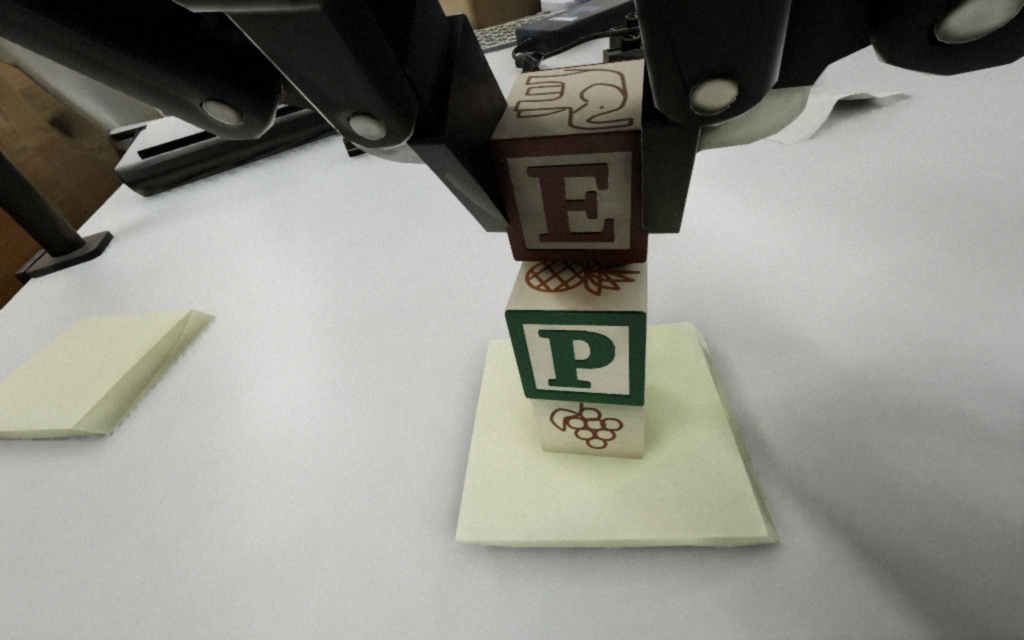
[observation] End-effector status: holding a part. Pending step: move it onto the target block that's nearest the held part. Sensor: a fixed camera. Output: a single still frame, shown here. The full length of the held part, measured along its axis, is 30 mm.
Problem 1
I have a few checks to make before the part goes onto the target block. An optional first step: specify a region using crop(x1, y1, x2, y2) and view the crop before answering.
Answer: crop(350, 20, 700, 370)
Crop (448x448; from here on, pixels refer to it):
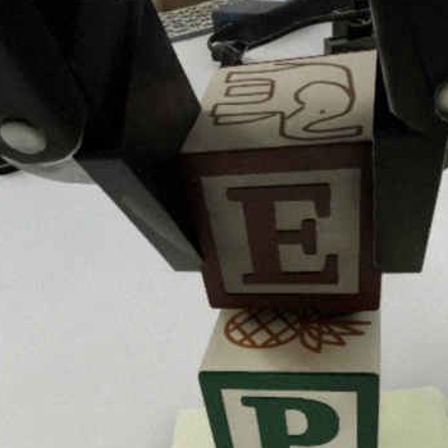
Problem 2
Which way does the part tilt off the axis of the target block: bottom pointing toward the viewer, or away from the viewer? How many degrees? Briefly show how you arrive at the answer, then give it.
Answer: Bottom at (301, 256)
20 mm back along its center line: (293, 157)
If it were straight, that would be at (292, 149)
The difference has a component of 6.7 px toward the viewer
At about 2.17 px/mm, that's 6.7 / 2.17 = 3.1 mm
Its top leans asin(3.1 / 20) = 9° that way, so its bottom points away from the viewer
Answer: 9° away
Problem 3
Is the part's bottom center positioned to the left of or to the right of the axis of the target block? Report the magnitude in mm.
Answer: 2.2 mm right
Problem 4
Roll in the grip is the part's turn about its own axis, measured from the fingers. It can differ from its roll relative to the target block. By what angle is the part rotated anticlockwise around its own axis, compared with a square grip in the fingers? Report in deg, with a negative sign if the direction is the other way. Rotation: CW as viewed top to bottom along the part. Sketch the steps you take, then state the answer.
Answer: Across its bottom, its midline runs from (225, 257) to (382, 255)
Square in the fingers, that would run from (226, 257) to (382, 256)
So it's rolled about 1° anticlockwise
Answer: 1
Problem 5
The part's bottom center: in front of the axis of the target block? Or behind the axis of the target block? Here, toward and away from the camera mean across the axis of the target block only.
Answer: Behind
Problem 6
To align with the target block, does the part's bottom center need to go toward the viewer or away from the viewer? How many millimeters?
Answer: 13.1 mm toward
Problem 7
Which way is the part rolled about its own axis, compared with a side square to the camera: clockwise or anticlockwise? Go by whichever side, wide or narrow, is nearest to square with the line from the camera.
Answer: Clockwise
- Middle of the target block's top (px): (294, 320)
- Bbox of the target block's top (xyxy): [194, 273, 381, 376]
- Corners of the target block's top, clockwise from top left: (229, 279), (381, 273), (381, 376), (194, 374)
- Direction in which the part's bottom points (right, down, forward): [0.19, 0.63, 0.75]
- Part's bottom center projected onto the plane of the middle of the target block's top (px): (303, 280)
